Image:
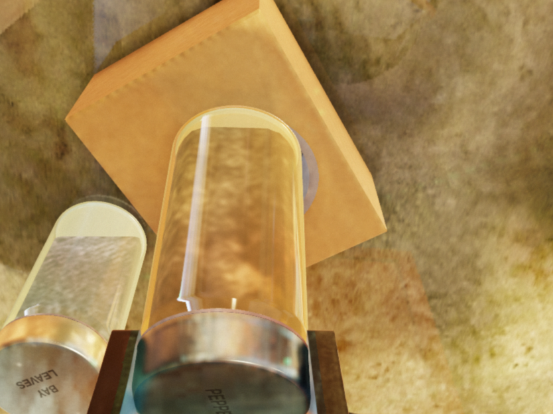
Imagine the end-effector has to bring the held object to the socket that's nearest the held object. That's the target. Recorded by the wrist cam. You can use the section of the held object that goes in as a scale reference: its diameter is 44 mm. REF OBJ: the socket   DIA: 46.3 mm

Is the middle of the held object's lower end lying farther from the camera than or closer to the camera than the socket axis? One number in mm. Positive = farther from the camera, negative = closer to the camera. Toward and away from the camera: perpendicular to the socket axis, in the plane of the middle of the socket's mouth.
-17.7

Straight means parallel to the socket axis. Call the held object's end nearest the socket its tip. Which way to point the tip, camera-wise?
Away from the camera.

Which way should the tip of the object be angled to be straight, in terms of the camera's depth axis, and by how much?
Away from the camera, 15°

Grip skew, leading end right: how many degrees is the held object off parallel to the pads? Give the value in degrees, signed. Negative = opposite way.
+2

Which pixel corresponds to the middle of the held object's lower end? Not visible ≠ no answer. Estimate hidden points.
(237, 151)

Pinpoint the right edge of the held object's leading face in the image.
(298, 155)

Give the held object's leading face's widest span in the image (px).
124

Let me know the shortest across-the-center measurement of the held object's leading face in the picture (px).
91

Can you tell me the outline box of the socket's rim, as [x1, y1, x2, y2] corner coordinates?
[185, 123, 309, 230]

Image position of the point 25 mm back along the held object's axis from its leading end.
(233, 204)

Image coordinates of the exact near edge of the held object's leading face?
(240, 102)

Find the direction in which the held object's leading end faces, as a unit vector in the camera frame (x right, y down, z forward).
[0.01, -0.71, 0.70]

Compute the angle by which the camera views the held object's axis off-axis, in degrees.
43

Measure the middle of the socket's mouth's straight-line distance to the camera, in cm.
24.1 cm

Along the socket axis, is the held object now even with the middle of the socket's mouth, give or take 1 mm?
no

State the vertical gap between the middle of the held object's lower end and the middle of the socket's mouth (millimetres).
12.2

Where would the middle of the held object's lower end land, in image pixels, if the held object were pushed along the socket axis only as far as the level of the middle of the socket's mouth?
(238, 136)

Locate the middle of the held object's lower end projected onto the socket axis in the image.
(246, 196)
